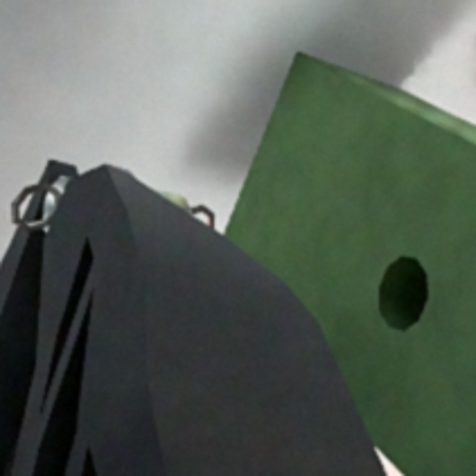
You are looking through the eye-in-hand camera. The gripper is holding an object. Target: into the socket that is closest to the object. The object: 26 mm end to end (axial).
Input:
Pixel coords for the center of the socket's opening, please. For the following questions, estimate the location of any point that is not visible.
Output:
(402, 292)
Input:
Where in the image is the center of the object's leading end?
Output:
(214, 230)
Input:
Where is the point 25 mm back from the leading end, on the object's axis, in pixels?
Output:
(23, 205)
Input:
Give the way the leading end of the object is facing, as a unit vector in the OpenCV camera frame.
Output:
[0.82, 0.23, 0.53]
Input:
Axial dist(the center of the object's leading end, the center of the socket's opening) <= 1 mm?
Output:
No
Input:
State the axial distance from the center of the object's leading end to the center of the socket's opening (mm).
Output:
30.6 mm
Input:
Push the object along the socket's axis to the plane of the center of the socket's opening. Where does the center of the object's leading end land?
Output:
(410, 283)
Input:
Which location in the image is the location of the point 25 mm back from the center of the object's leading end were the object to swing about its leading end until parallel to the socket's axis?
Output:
(21, 178)
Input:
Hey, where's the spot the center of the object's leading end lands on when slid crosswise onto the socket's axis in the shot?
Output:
(206, 241)
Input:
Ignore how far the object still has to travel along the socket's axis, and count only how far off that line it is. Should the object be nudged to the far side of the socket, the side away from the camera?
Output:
Yes
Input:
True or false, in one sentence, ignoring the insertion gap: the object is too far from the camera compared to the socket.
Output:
False, it is not too far from the camera.
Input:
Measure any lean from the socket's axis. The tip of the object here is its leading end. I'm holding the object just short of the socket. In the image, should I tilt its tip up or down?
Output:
Down
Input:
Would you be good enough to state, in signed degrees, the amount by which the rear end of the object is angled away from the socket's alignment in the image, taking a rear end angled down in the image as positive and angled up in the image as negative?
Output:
+6.1°
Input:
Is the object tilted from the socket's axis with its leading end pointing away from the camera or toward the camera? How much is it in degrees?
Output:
Away, 5.1 deg
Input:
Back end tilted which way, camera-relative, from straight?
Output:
Toward the camera.
